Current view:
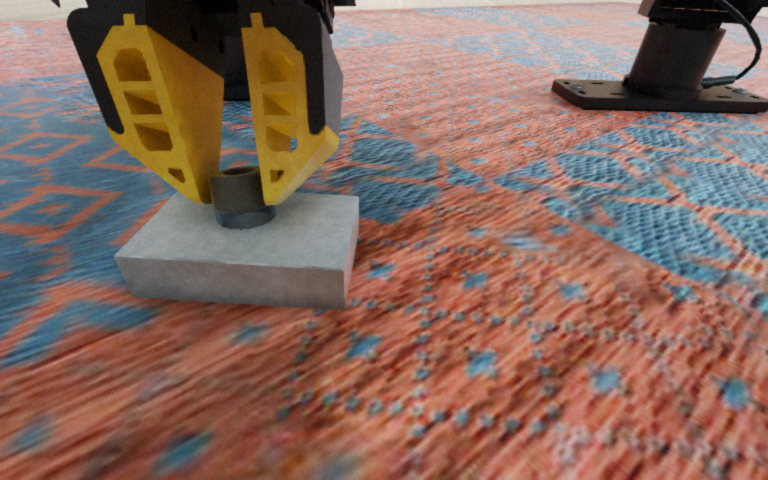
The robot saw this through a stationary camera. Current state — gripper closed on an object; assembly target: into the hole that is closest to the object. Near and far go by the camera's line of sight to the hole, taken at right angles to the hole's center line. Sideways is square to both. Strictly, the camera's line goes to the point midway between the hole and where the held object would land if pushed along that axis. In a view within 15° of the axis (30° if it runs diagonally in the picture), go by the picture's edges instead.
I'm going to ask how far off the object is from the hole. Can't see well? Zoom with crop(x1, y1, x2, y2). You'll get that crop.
crop(200, 150, 310, 260)
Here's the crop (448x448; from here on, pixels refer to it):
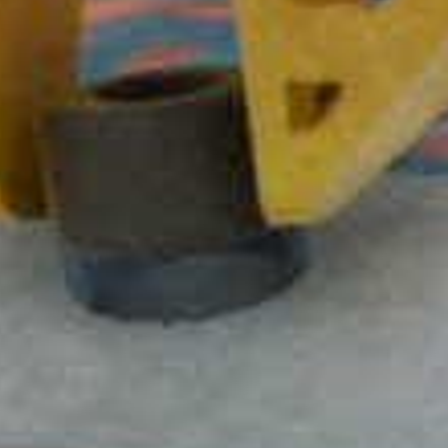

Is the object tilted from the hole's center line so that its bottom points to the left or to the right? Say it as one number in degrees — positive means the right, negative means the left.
1

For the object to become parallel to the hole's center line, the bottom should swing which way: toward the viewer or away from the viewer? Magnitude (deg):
15 degrees away

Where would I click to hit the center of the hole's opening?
(190,252)

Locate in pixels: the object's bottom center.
(187,220)

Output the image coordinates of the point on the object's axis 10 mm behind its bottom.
(166,125)

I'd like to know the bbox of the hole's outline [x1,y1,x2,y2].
[57, 189, 318, 323]

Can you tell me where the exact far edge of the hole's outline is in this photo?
(178,192)

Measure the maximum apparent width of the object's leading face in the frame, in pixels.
258

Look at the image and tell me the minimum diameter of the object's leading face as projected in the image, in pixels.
63

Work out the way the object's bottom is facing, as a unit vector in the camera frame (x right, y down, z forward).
[0.08, 0.92, 0.38]

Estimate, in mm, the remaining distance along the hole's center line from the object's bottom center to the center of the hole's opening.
3.8 mm

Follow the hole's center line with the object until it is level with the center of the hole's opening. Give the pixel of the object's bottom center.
(193,251)

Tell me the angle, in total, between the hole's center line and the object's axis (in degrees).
15

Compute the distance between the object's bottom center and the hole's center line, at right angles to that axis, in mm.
0.3
